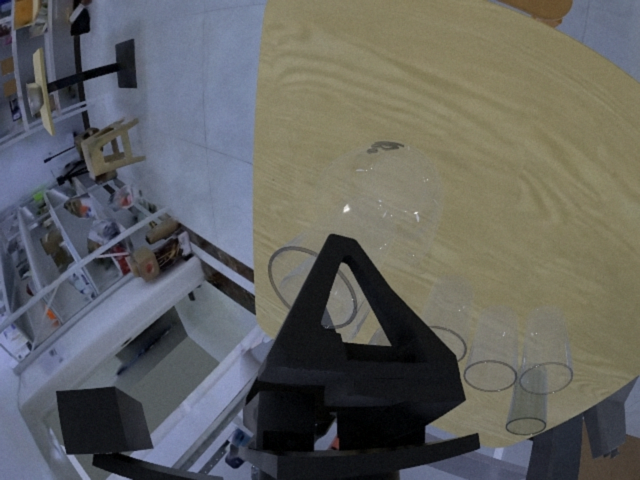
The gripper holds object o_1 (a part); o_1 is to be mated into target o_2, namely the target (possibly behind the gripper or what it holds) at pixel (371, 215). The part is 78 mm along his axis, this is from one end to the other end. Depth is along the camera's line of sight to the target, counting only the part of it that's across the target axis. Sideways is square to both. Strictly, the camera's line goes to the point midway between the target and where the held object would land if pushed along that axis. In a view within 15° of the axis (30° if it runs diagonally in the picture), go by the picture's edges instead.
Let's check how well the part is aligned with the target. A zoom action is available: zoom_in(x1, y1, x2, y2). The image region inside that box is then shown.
zoom_in(260, 70, 520, 330)
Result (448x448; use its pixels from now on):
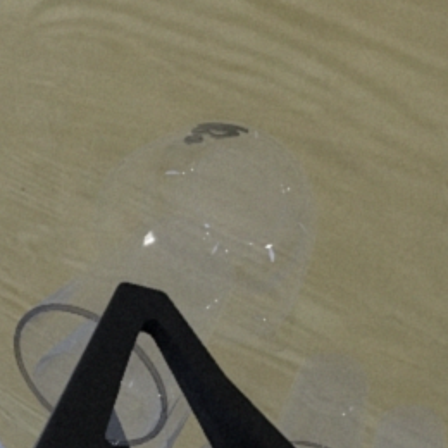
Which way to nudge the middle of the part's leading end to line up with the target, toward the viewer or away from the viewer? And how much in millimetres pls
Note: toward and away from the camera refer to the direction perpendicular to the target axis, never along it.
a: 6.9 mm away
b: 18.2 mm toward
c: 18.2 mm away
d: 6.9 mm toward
d
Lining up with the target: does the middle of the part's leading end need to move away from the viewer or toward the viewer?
Toward
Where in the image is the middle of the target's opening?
(192, 251)
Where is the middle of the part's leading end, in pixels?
(182, 265)
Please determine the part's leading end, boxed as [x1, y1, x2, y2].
[132, 213, 236, 313]
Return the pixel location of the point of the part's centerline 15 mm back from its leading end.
(168, 282)
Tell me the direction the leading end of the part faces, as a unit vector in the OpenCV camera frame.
[0.50, -0.50, 0.71]
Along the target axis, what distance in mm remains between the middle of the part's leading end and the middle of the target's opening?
2.5 mm
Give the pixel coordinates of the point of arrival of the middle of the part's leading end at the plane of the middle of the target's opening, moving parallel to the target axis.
(184, 262)
